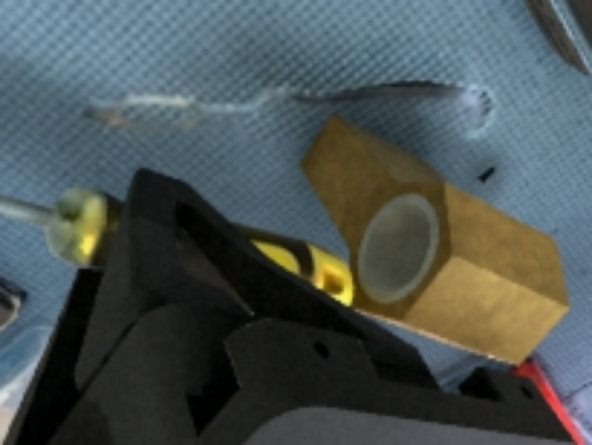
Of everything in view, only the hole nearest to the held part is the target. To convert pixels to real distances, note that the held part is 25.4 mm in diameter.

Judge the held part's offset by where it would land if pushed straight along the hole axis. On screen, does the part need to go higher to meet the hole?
Yes
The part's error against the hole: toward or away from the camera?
Away
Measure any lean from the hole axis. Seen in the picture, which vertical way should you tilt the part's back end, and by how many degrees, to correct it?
Up, 4°
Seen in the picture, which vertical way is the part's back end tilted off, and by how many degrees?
Down, 4°
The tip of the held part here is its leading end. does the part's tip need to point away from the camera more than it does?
no
